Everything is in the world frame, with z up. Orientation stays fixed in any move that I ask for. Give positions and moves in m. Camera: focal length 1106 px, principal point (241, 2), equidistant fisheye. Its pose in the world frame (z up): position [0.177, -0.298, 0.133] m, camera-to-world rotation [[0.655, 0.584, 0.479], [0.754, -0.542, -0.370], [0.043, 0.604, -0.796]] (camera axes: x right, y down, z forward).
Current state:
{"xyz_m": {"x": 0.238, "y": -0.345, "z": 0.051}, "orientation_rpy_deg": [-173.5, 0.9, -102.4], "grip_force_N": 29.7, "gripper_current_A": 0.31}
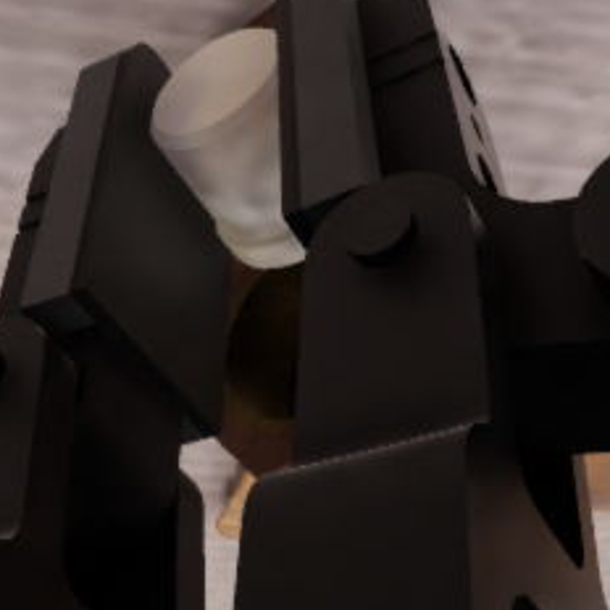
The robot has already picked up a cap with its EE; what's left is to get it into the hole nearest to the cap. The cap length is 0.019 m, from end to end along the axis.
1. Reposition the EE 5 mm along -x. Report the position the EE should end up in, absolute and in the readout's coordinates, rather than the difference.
{"x": 0.233, "y": -0.345, "z": 0.051}
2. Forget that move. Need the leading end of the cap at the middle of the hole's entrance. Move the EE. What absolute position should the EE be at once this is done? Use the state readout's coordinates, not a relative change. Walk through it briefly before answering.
Now at {"x": 0.238, "y": -0.345, "z": 0.051}
Move by {"x": 0.012, "y": -0.010, "z": 0.005}
x: 0.238 + 0.012 = 0.250
y: -0.345 - 0.010 = -0.355
z: 0.051 + 0.005 = 0.056
=> {"x": 0.250, "y": -0.355, "z": 0.056}
